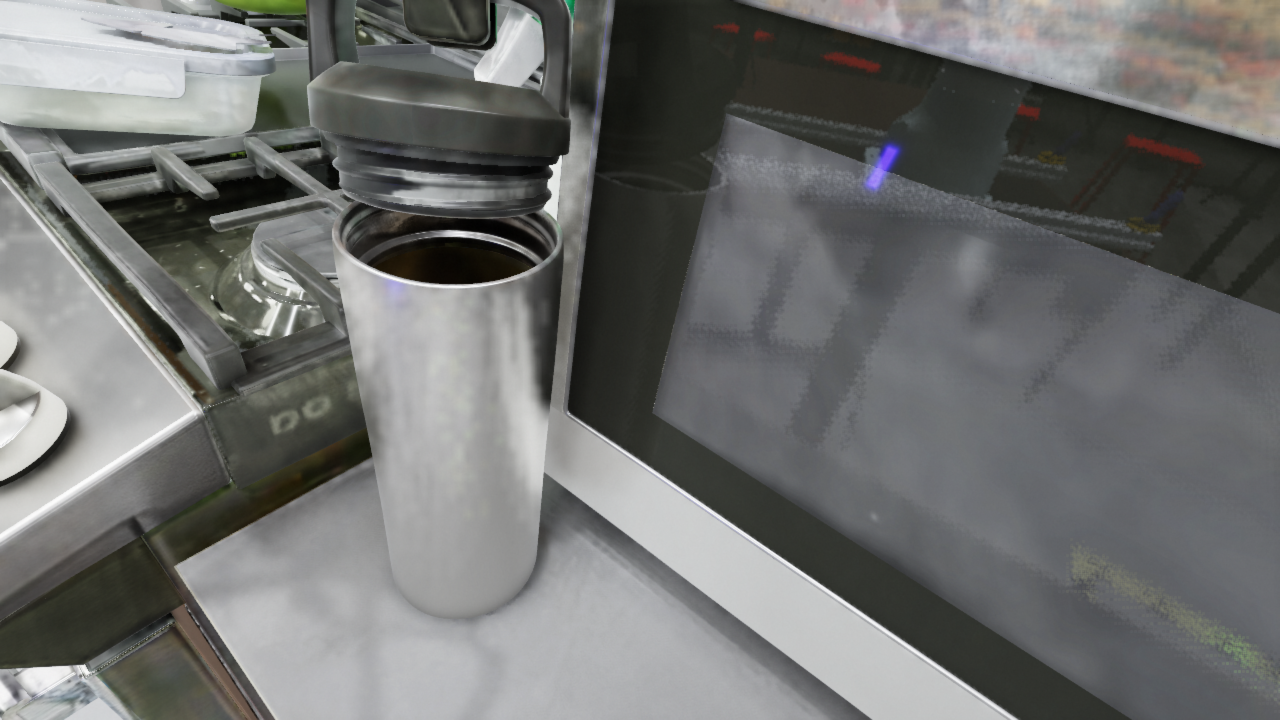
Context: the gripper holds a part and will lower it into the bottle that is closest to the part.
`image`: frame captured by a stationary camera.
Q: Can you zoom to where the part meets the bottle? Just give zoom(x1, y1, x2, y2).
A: zoom(190, 0, 580, 390)
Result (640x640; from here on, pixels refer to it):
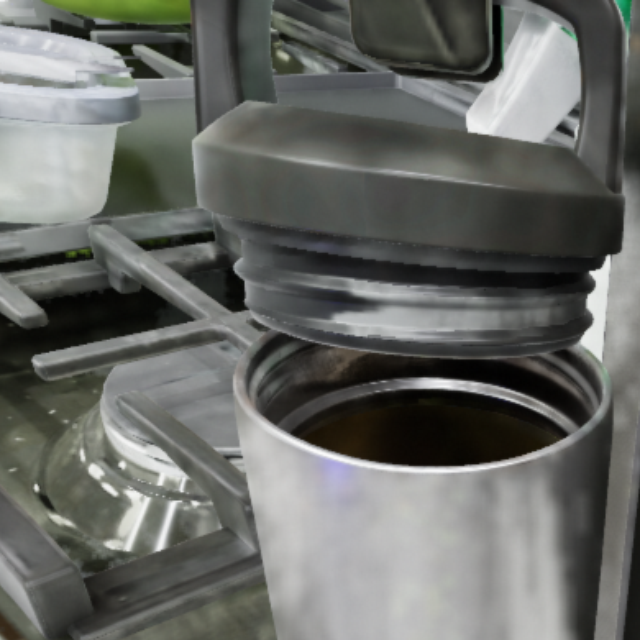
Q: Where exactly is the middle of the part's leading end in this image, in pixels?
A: (425, 327)
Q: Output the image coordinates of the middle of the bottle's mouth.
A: (431, 373)
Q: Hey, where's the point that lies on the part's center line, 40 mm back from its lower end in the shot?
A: (422, 104)
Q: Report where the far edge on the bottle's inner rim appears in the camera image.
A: (428, 303)
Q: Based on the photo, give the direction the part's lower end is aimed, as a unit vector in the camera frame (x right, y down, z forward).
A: [-0.12, 0.91, 0.41]
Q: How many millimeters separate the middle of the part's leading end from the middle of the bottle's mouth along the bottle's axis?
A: 9.8 mm
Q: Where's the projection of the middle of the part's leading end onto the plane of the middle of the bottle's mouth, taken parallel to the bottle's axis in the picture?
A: (427, 372)
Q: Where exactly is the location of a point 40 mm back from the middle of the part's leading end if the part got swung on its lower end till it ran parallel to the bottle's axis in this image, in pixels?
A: (414, 110)
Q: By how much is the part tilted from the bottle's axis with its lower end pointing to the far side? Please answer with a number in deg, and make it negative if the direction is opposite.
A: -14
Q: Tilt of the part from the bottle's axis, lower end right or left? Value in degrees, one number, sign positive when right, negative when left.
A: -2
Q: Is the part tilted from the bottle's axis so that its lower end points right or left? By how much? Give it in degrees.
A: Left, 2°
